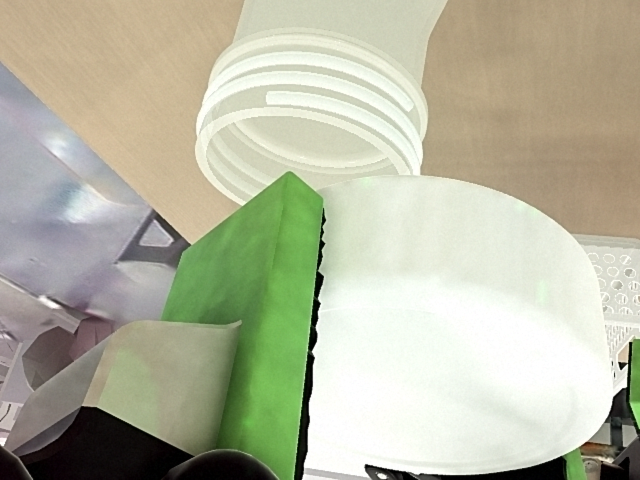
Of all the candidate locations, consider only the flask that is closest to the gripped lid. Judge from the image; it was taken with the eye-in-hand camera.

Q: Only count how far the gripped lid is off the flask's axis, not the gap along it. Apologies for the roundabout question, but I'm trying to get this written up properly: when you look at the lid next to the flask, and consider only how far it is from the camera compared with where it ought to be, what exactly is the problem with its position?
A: It's too close to the camera

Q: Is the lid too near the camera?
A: Yes

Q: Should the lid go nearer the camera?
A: No

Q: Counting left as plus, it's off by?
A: -23.5 mm

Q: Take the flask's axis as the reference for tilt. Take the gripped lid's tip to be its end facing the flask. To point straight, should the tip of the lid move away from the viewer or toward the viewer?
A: toward

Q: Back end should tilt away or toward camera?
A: away
